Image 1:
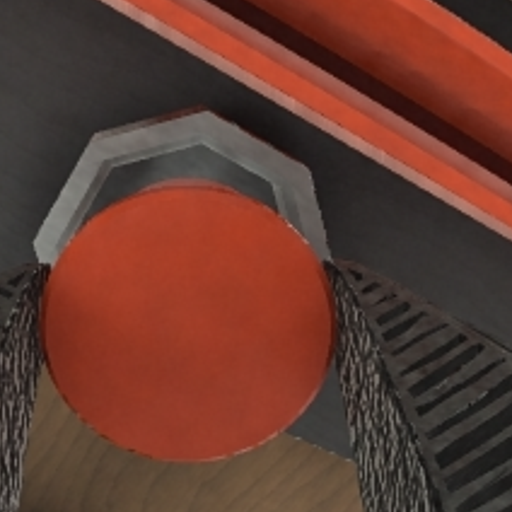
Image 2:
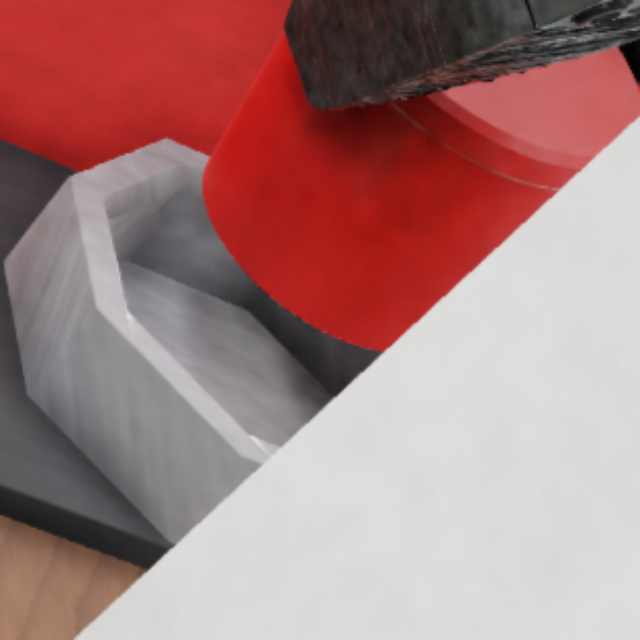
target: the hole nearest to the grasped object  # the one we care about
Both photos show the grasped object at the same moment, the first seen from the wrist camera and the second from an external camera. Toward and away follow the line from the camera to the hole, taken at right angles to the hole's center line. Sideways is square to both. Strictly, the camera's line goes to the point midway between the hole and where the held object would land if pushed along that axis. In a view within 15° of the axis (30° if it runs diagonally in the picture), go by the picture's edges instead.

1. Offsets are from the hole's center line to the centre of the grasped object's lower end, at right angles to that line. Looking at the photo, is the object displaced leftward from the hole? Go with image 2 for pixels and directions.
Yes
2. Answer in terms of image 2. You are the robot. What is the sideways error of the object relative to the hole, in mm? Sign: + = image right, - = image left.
-1.8 mm
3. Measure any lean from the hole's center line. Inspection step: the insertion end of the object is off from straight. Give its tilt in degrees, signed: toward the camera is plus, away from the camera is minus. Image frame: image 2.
-3°
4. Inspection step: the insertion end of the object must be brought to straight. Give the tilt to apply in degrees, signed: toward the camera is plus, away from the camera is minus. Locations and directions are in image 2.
3°
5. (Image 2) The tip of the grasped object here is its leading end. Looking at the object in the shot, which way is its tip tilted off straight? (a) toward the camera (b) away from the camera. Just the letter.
b
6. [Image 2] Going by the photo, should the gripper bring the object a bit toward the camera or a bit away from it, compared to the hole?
A bit toward the camera, 0.7 mm.
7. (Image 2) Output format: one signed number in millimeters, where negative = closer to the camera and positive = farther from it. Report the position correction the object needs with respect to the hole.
-0.7
